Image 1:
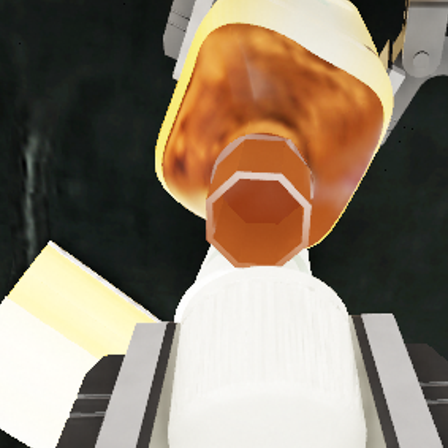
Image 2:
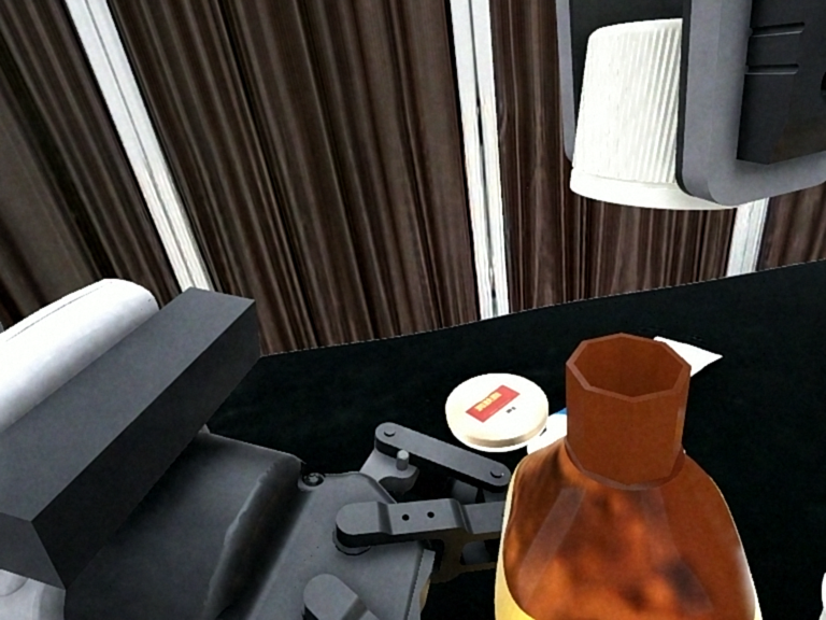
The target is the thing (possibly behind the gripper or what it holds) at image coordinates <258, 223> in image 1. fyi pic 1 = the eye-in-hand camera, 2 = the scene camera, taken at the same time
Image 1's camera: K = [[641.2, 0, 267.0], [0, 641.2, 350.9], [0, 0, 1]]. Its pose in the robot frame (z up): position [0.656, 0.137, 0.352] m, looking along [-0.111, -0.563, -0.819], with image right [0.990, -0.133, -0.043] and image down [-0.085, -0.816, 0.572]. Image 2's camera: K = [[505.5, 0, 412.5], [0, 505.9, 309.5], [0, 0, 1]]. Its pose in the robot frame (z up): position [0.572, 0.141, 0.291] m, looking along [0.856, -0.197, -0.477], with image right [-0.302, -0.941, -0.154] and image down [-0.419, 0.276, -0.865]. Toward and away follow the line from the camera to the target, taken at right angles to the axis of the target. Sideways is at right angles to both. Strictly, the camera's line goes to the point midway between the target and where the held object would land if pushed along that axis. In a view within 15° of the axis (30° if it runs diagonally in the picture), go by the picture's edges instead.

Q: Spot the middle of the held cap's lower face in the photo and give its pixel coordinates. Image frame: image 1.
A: [265, 333]
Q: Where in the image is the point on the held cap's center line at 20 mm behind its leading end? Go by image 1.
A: [266, 425]
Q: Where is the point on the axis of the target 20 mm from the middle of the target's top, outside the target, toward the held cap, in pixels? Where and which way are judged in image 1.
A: [252, 267]
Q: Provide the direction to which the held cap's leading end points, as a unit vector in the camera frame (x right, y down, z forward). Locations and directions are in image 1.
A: [-0.02, -0.70, 0.71]
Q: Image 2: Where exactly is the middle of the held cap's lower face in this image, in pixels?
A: [655, 191]
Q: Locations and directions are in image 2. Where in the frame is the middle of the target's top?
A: [626, 364]
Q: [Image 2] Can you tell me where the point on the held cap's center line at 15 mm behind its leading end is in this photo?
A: [673, 99]
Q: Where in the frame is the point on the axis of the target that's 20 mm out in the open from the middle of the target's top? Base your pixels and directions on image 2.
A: [631, 275]
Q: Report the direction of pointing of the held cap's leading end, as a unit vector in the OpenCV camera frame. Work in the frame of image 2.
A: [0.00, 0.91, 0.40]
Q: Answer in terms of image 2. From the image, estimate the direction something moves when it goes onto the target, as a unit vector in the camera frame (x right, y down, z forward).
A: [0.15, 0.87, 0.48]
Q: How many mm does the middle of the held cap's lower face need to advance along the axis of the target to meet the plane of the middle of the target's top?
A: 33.7 mm
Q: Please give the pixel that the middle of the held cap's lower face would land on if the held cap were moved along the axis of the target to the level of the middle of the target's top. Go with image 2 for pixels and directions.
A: [643, 350]
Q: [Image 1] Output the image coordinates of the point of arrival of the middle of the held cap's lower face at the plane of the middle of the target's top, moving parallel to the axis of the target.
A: [272, 247]
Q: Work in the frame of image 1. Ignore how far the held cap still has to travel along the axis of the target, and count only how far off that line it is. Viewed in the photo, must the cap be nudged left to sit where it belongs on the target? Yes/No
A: Yes
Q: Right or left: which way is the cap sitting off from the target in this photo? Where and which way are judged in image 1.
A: right
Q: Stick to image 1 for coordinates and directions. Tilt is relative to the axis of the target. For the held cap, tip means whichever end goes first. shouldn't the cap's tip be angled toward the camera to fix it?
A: no
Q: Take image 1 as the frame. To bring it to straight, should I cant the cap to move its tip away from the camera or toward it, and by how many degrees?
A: Tip away from the camera, 9.3°
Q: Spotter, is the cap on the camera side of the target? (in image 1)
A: No
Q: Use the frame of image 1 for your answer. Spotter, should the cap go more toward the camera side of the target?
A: Yes
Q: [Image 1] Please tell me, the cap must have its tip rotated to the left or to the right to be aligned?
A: To the right.
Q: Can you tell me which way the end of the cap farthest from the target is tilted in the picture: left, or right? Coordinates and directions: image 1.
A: Right
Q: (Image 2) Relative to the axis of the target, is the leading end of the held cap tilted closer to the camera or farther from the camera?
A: closer
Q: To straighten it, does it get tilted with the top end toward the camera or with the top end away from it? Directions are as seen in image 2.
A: Top toward
